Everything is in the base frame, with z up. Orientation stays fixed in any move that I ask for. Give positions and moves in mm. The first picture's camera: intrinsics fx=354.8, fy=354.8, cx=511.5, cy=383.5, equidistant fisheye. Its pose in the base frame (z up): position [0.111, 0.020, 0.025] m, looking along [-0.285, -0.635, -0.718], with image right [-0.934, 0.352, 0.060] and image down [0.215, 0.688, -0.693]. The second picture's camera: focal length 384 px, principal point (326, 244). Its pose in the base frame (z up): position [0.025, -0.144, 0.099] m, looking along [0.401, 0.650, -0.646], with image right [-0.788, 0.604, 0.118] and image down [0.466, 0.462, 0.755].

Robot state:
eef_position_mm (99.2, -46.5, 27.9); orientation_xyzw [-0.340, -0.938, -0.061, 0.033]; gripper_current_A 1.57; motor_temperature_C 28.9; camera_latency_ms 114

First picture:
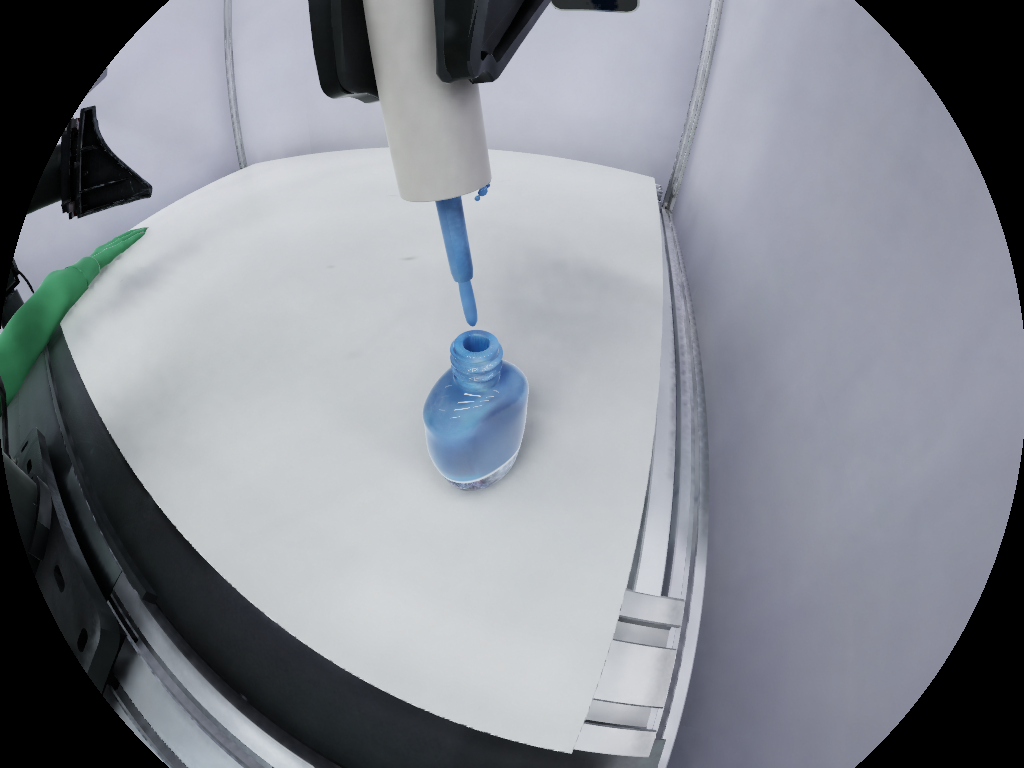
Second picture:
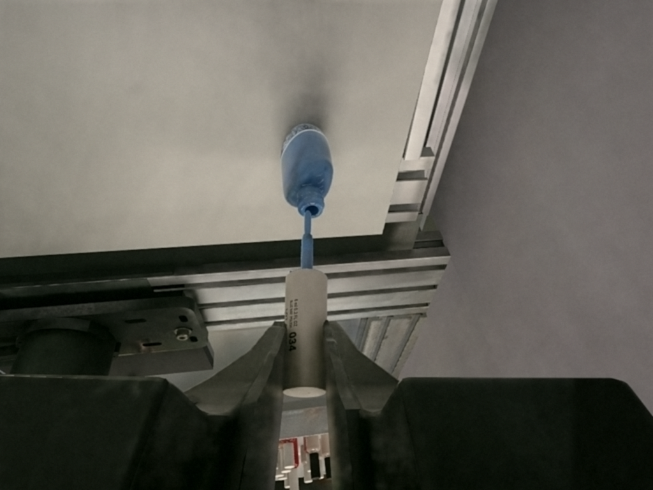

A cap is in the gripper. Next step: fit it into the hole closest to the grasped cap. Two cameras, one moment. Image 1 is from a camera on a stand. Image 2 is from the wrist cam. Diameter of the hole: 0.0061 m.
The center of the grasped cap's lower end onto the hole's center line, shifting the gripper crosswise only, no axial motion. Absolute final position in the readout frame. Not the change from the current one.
(99.4, -43.2, 27.9)

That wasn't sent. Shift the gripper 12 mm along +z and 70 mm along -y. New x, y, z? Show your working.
Now at (99.2, -46.5, 27.9)
Move by (0.0, -70.0, 12.0)
x: 99.2 + 0.0 = 99.2
y: -46.5 - 70.0 = -116.5
z: 27.9 + 12.0 = 39.9
Answer: (99.2, -116.5, 39.9)
